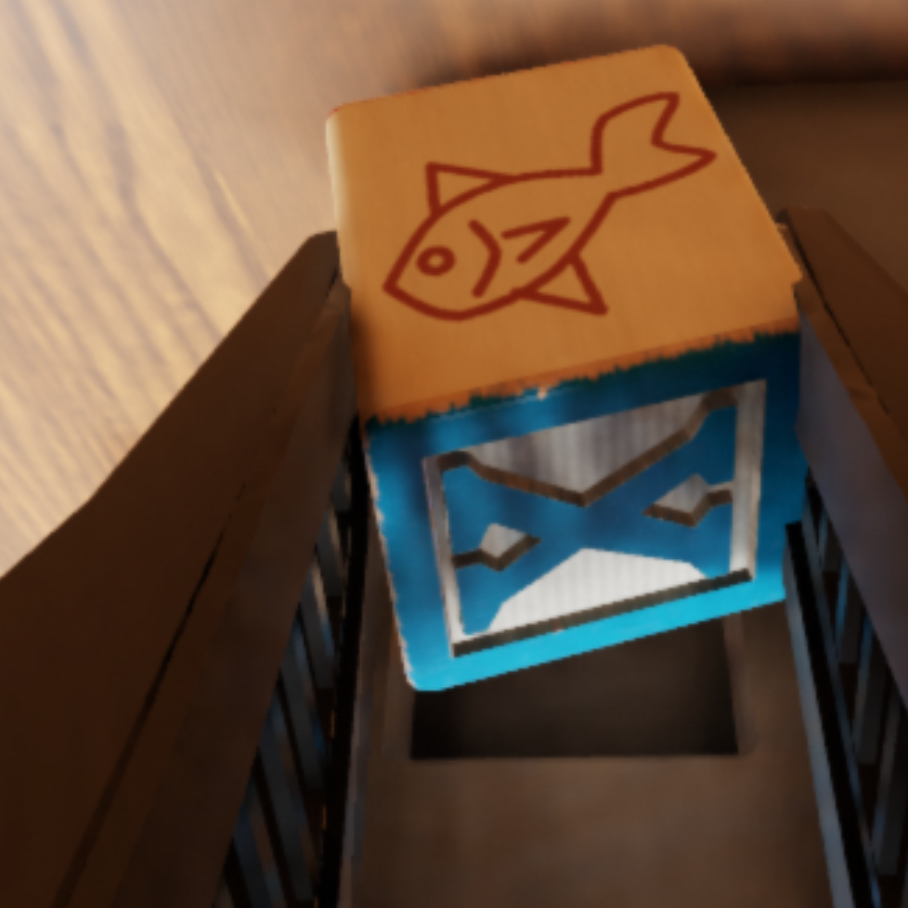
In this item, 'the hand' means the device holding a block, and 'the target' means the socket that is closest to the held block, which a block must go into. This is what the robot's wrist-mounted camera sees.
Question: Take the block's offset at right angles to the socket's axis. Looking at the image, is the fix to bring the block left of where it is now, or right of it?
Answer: The fix is to bring it left.
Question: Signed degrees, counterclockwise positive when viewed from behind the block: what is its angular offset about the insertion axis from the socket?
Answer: +13.0
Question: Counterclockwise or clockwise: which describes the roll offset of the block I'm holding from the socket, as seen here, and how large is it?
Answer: Counterclockwise, 13.0°.
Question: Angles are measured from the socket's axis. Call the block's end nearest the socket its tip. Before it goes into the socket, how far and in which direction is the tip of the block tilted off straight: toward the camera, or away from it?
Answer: 4.9° toward the camera
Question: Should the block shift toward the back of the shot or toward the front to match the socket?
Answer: Toward the back
